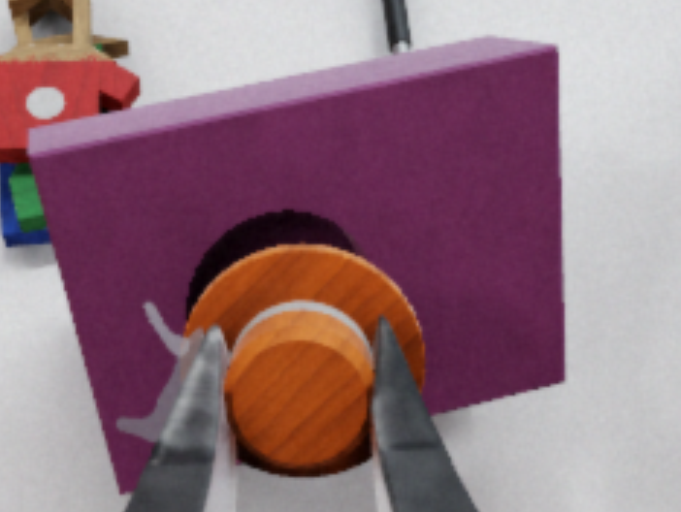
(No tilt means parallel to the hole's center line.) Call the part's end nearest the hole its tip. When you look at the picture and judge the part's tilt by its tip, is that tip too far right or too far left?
The tip is too far right.
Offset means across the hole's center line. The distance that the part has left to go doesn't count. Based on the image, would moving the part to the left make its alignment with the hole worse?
Yes
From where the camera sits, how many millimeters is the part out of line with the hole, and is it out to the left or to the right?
6.4 mm, to the left
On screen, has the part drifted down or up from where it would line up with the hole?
Up
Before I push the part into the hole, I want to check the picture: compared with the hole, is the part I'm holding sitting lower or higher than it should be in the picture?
higher
